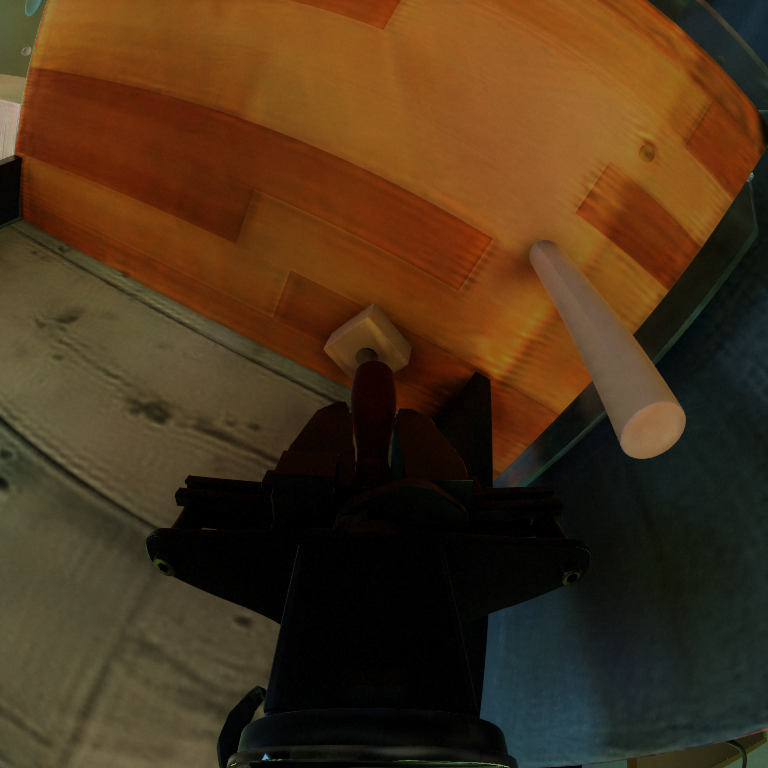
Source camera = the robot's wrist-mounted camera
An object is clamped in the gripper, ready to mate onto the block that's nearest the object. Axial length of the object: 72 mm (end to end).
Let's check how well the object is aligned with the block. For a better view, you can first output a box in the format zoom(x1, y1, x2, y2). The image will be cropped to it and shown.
zoom(300, 250, 520, 470)
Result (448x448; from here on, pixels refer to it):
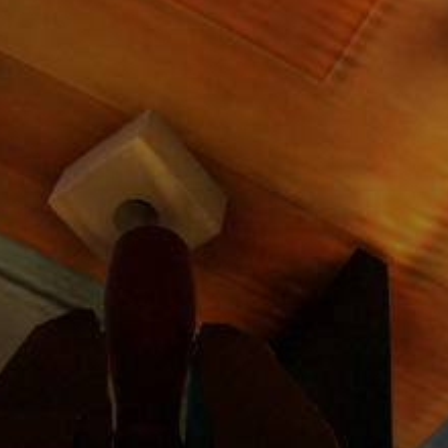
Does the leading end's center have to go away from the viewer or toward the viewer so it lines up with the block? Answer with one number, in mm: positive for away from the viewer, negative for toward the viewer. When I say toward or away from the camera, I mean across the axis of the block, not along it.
2.3
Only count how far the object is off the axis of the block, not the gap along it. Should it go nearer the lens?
No
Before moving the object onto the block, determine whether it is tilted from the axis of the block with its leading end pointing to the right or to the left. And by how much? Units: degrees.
9.2° left
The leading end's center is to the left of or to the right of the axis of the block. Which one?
Right
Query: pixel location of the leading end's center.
[150, 258]
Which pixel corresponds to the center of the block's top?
[132, 217]
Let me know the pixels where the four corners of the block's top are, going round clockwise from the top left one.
[44, 202], [138, 135], [222, 233], [127, 289]
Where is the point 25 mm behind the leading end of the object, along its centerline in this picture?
[149, 334]
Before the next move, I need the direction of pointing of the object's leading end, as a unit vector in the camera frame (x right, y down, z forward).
[-0.01, -0.59, 0.81]
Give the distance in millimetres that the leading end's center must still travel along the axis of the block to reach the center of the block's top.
16.2 mm
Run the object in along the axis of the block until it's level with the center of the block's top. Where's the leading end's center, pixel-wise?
[163, 218]
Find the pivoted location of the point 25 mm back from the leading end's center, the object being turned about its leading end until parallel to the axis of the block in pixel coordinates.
[127, 332]
